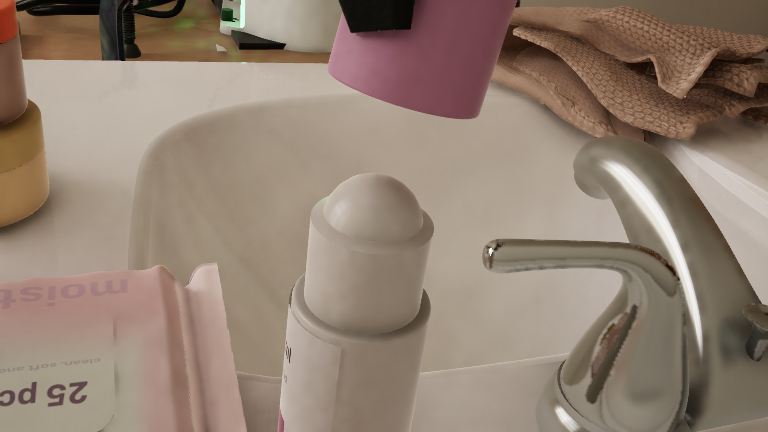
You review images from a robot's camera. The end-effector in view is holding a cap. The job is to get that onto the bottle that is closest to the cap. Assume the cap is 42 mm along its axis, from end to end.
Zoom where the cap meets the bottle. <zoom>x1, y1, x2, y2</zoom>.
<zoom>280, 0, 570, 290</zoom>
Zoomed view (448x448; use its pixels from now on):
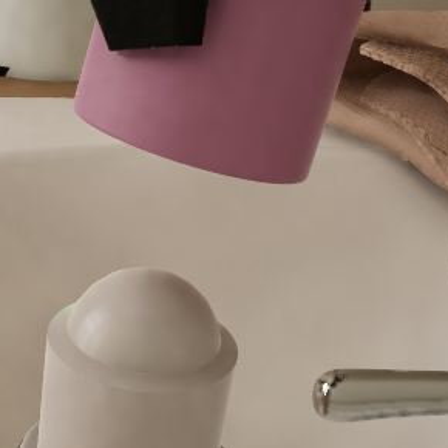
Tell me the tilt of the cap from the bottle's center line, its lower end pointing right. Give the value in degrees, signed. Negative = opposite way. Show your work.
Lower end at (190, 141)
20 mm back along its center line: (230, 9)
If it were straight, that would be at (209, 7)
The difference has a component of 21.4 px right
At about 6.99 px/mm, that's 21.4 / 6.99 = 3.1 mm
Its rear end leans asin(3.1 / 20) = 9° that way, so its lower end points left
Answer: -9
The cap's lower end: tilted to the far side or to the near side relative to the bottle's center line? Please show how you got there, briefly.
If it were straight, the cap would be seen about 70° from end-on
It's seen about 80° from end-on
Its rear end leans 80 - 70 = 10° to the far side, so its lower end points to the near side
Answer: near side
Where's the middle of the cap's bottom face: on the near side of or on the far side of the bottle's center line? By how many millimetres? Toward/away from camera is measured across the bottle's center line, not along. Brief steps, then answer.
Lower end at (190, 141), bottle at (152, 276)
Gap along the axis ≈ 19.8 mm
Pushed straight on, it lands at (173, 258)
Its miss has a component of 20.8 px to the far side
Scale that way ≈ 2.82 px/mm
Offset = 20.8 / 2.82 = 7.4 mm
Answer: far side, 7.4 mm
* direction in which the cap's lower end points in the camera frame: [-0.28, 0.90, 0.34]
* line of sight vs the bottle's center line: 63°
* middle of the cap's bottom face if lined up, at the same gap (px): (168, 155)
